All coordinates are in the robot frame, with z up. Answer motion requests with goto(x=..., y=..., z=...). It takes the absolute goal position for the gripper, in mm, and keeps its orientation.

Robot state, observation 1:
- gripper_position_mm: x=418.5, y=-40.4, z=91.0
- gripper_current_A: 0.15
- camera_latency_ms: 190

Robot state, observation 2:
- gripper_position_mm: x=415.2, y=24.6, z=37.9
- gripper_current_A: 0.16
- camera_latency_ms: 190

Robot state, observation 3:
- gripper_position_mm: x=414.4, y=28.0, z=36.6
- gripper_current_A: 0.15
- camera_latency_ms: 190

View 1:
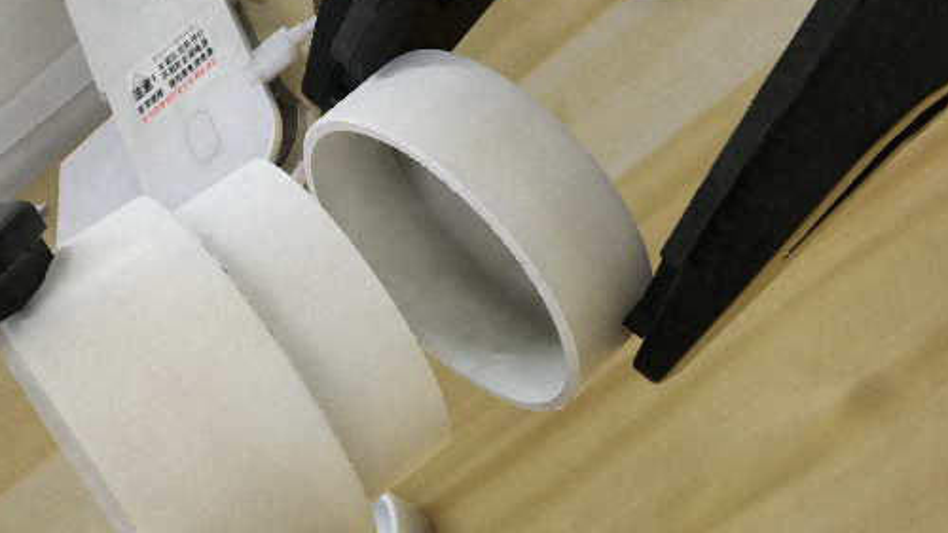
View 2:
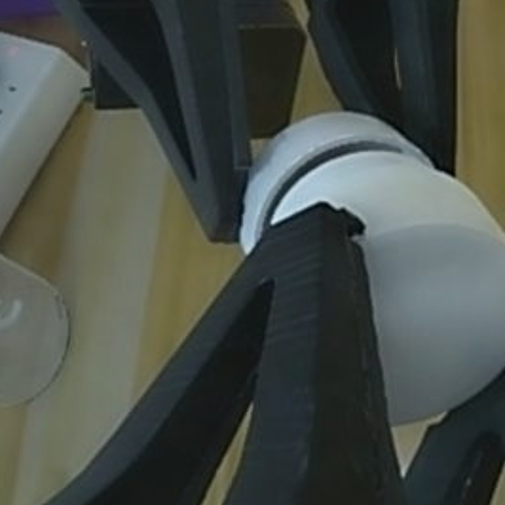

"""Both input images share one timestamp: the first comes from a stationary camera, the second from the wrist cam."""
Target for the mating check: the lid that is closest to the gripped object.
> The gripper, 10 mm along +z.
goto(x=414.4, y=28.0, z=46.6)
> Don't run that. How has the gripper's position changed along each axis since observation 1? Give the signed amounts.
x=-4.1, y=68.4, z=-54.4
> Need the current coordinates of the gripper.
x=414.4, y=28.0, z=36.6
